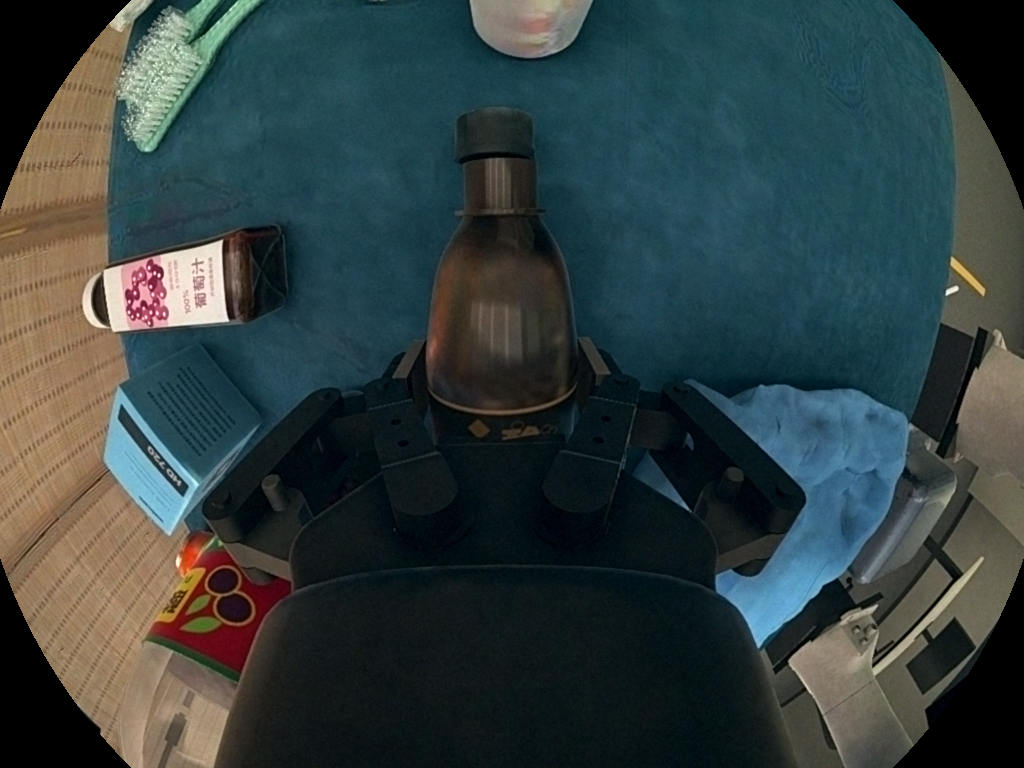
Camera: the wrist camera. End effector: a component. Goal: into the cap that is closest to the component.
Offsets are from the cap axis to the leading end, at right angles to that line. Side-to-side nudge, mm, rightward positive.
-2.2 mm
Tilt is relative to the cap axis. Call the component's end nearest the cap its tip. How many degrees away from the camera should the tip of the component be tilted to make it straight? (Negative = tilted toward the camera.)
3.5°
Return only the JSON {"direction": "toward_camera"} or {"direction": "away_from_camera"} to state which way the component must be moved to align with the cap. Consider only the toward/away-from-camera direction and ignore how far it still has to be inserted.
{"direction": "away_from_camera"}
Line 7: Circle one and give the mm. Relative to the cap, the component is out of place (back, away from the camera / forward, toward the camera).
Forward, toward the camera, 18.2 mm
